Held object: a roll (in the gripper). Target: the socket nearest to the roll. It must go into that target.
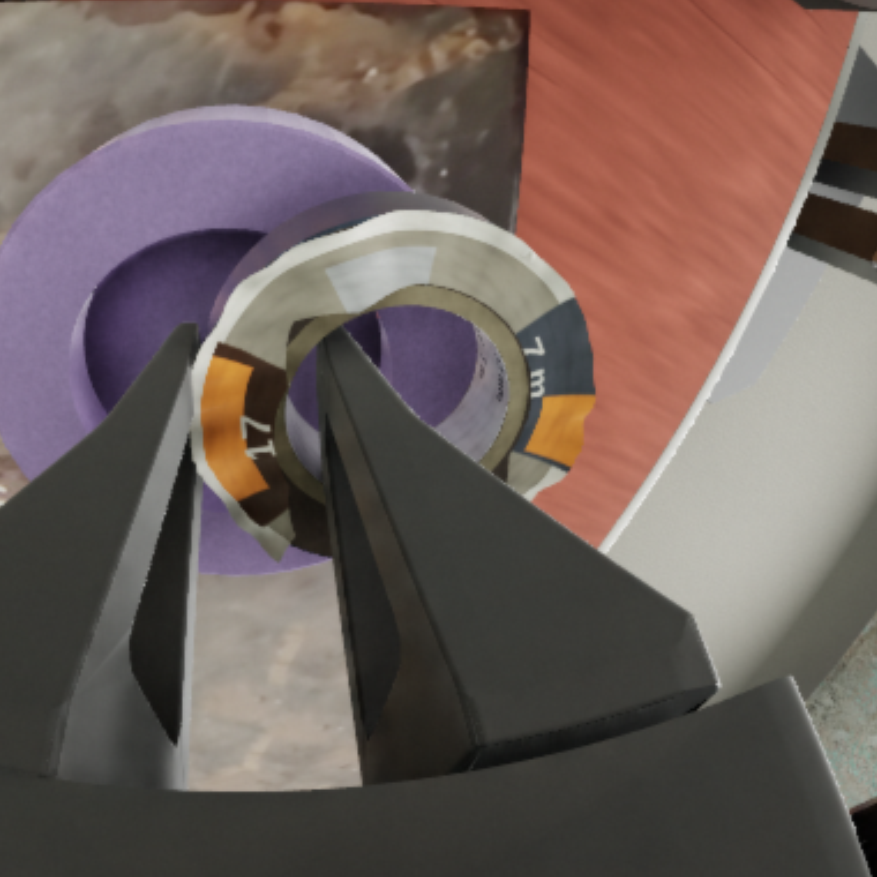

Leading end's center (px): (381, 363)
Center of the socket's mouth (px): (229, 385)
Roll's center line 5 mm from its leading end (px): (386, 375)
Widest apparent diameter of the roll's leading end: 349 px
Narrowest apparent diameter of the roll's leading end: 308 px
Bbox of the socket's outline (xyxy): [68, 228, 391, 512]
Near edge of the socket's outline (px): (203, 229)
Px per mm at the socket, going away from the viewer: 4.6
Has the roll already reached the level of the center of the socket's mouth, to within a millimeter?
No
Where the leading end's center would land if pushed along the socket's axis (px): (370, 334)
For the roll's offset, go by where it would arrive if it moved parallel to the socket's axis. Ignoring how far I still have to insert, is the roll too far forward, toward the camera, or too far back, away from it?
It's too far forward.
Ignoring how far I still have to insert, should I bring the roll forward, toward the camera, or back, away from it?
I should bring it back.
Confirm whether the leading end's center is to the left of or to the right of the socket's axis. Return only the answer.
Right
